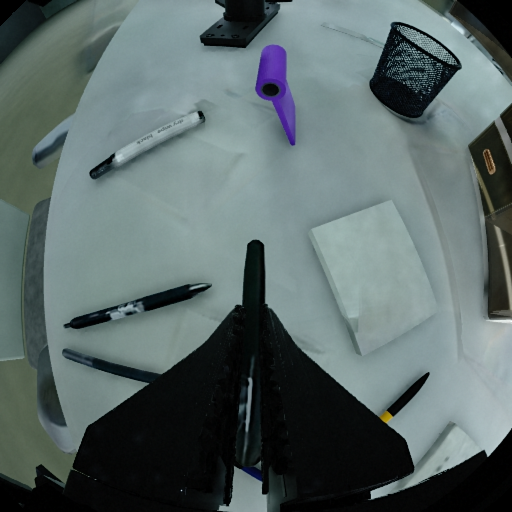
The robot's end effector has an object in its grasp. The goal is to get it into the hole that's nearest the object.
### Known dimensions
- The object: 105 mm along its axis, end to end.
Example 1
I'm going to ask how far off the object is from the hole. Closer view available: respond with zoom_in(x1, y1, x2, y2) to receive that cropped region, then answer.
zoom_in(110, 30, 400, 320)
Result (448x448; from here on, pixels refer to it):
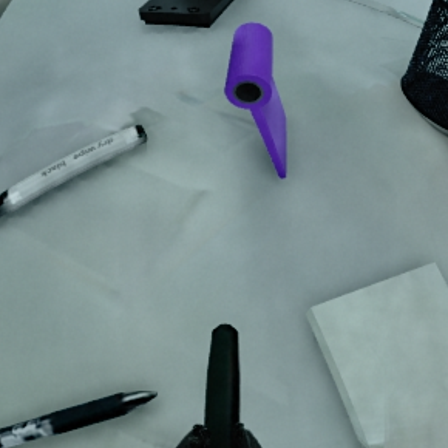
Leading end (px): (225, 326)
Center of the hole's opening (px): (248, 92)
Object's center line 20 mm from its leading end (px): (223, 388)
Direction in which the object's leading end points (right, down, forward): [0.02, -0.93, 0.37]
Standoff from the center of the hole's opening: 108.3 mm
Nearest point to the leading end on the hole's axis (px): (226, 323)
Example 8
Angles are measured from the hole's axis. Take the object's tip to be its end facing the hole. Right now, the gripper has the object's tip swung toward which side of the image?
Left
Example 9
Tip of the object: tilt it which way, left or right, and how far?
3° to the right
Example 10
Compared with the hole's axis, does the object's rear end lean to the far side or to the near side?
Near side
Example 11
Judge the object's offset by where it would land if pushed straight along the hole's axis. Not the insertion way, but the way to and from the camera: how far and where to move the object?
3.3 mm closer to the camera
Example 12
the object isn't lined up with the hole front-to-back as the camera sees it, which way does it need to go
forward, toward the camera
